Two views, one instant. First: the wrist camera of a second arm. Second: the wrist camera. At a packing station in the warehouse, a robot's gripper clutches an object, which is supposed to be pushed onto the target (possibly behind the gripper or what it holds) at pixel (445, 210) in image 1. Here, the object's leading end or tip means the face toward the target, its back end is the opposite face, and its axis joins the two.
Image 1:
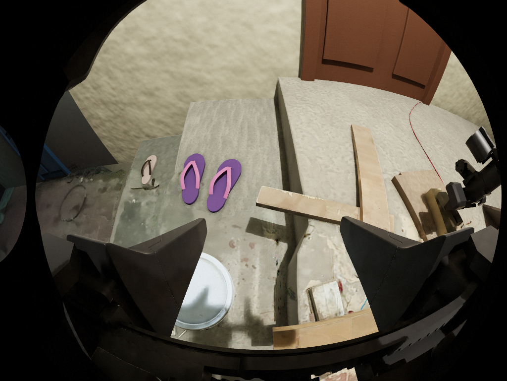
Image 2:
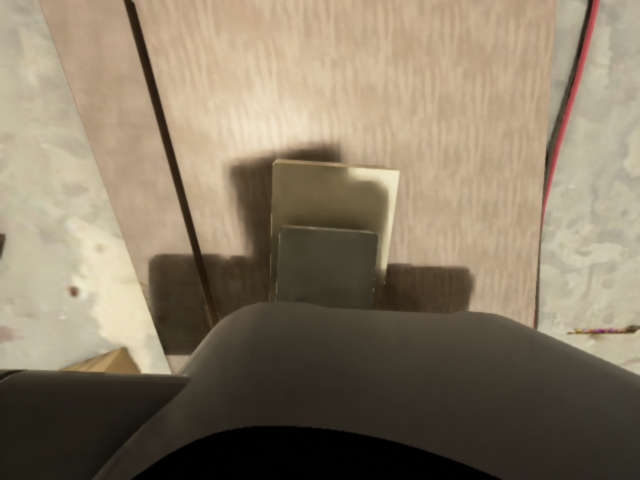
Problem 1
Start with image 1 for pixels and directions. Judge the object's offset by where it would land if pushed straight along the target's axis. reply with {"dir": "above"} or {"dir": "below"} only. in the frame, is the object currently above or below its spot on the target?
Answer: {"dir": "below"}

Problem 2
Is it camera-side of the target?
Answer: Yes.

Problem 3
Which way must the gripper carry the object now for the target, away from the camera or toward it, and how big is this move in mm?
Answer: Away from the camera, 7.0 mm.

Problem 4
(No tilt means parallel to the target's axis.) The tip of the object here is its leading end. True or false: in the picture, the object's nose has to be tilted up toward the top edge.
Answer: True

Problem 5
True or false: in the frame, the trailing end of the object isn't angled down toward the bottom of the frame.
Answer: True

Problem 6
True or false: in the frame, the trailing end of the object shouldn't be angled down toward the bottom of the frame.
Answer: False
